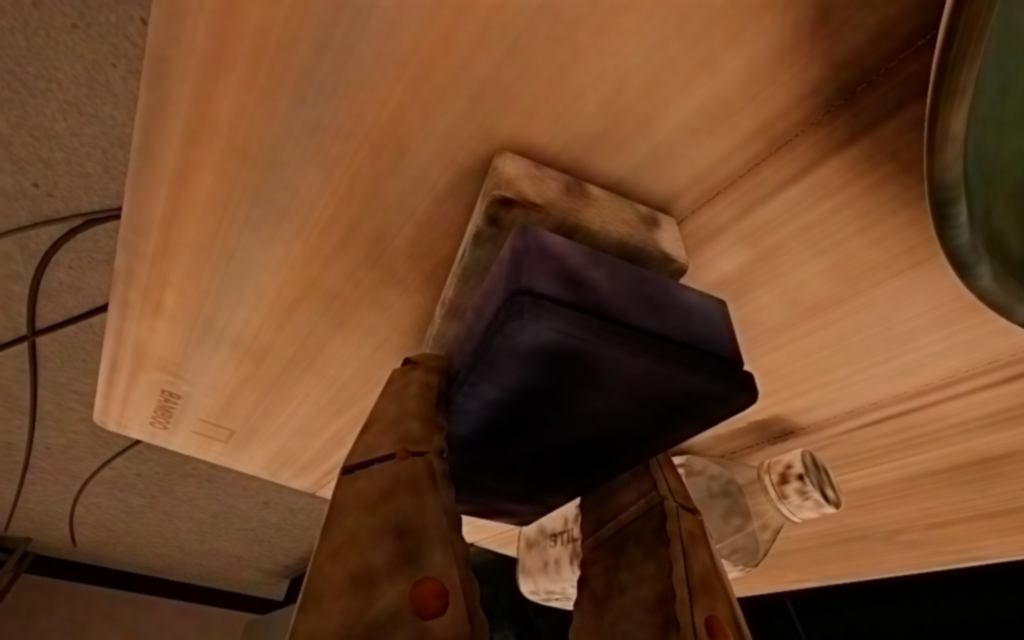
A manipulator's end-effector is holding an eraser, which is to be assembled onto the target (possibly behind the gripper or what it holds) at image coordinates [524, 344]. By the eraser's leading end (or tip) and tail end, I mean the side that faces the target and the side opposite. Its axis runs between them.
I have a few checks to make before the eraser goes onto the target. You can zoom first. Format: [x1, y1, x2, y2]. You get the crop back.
[280, 0, 790, 510]
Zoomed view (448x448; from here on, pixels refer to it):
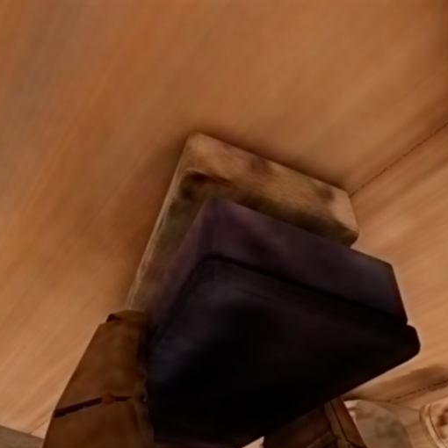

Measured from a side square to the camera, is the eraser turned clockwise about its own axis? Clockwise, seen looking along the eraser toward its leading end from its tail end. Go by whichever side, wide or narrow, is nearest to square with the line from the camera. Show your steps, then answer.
Across its leading end, its midline runs from [142, 313] to [280, 354]
Square to the camera, that would run from [139, 329] to [290, 341]
So it's rolled about 22° clockwise
Answer: Yes

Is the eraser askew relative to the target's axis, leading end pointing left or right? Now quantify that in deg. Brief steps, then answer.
Leading end at [214, 335]
20 mm back along its center line: [211, 383]
If it were straight, that would be at [211, 381]
The difference has a component of 0.6 px left
At about 2.8 px/mm, that's 0.6 / 2.8 = 0.2 mm
Its tail end leans asin(0.2 / 20) = 1° that way, so its leading end points right
Answer: Right, 1°

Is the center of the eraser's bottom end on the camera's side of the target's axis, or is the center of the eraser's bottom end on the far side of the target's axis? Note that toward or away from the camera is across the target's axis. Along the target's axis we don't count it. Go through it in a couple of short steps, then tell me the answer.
Leading end at [214, 335], target at [214, 302]
Gap along the axis ≈ 12.6 mm
Pushed straight on, it lands at [216, 309]
Its miss has a component of 7.3 px away from the camera
Scale that way ≈ 1.54 px/mm
Offset = 7.3 / 1.54 = 4.7 mm
Answer: Far side

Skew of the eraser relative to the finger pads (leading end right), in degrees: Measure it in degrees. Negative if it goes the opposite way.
0

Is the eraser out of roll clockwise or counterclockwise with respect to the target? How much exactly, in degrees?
Clockwise, 2°

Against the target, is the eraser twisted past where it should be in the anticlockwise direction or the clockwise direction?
clockwise

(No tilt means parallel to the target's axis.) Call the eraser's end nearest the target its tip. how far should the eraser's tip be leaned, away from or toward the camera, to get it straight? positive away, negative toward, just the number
+4°

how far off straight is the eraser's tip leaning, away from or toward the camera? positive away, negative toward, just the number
-4°

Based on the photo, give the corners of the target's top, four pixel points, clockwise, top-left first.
[184, 165], [367, 234], [231, 378], [112, 348]

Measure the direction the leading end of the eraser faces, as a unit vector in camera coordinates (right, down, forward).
[0.08, -0.78, 0.63]

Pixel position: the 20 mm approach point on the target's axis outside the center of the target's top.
[212, 344]

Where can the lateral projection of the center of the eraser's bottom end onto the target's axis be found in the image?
[213, 327]

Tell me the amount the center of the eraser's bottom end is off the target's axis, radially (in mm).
4.8 mm
